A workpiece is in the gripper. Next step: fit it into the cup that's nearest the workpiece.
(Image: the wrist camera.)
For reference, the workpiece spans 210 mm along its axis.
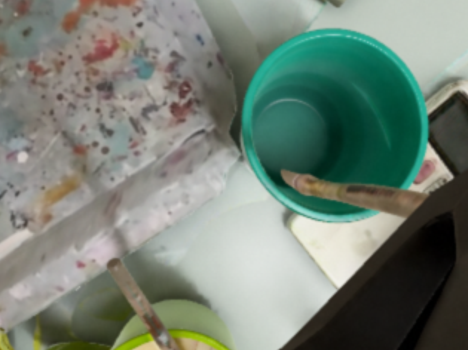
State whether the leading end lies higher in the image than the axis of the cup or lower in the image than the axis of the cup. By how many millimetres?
21.5 mm lower

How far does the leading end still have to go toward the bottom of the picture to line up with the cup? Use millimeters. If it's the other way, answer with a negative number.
-21.5

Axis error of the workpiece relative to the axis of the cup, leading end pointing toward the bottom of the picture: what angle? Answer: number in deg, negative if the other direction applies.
-1
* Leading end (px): (283,175)
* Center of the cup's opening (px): (337,126)
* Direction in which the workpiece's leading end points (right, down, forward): [-0.15, -0.04, 0.99]
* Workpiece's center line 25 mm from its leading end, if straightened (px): (293,176)
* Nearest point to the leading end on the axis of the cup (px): (344,124)
